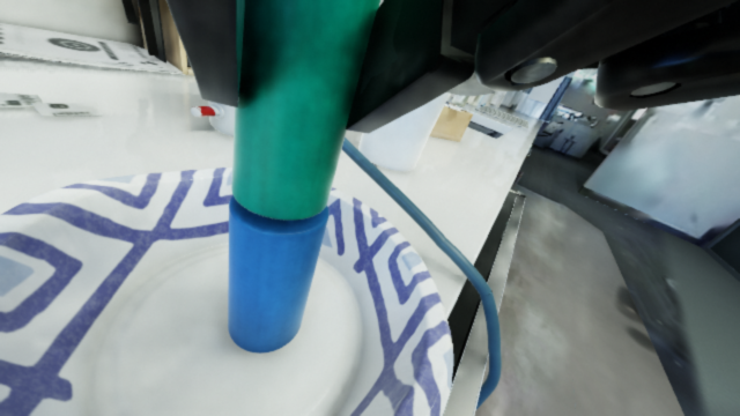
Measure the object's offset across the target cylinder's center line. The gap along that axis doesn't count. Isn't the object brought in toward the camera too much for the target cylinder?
No
